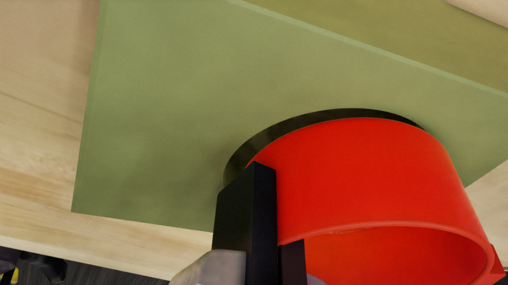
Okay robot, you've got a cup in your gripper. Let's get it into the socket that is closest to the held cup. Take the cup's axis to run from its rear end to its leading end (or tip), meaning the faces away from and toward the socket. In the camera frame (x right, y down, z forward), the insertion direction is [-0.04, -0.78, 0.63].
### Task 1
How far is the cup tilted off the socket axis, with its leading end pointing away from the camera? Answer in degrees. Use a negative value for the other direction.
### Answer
0.8
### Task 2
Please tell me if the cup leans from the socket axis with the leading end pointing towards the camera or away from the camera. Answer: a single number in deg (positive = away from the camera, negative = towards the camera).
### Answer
0.8
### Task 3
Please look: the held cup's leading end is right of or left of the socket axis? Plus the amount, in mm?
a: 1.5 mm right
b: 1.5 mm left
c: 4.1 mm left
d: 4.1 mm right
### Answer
d
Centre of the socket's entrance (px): x=327, y=180
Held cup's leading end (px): x=340, y=182
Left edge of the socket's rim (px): x=227, y=198
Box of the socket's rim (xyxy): [222, 108, 436, 228]
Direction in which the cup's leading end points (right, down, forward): [-0.02, -0.77, 0.63]
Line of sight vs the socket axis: 57.7°
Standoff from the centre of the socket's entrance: 1.4 mm
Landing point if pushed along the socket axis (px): x=339, y=179
